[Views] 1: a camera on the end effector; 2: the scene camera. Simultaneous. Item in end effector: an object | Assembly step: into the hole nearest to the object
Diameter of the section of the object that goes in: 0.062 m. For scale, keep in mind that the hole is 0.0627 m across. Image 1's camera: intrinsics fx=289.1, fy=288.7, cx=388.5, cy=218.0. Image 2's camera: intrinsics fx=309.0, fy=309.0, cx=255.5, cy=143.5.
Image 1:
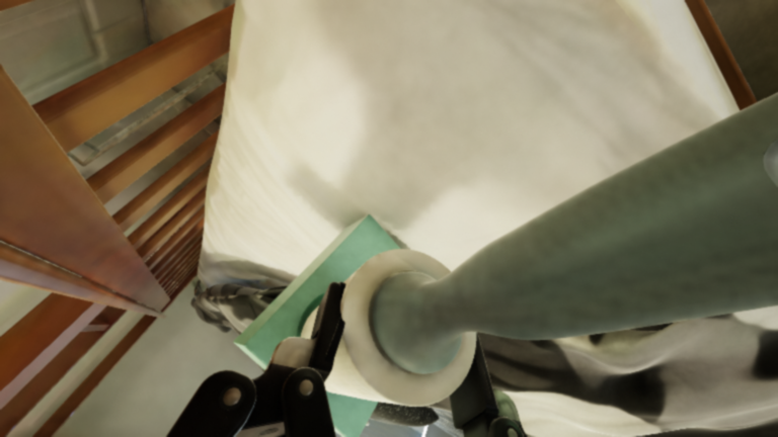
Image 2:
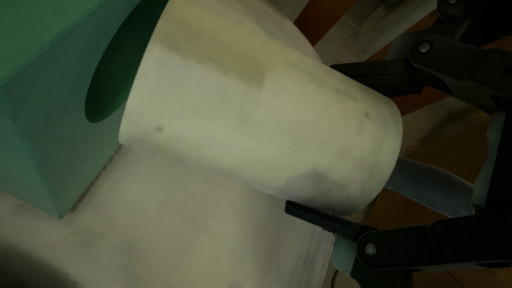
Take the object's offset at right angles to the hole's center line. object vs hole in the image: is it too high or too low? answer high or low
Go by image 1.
low

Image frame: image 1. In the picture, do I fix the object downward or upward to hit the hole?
Fix it upward in the picture.

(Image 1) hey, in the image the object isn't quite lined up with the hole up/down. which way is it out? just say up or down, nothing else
down

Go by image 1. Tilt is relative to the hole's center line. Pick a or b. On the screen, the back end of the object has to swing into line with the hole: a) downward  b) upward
a

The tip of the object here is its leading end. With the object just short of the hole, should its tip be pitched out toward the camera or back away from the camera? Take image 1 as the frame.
Out toward the camera

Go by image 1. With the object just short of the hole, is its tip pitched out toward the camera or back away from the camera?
Back away from the camera

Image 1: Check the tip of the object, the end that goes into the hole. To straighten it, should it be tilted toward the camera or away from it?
Toward the camera
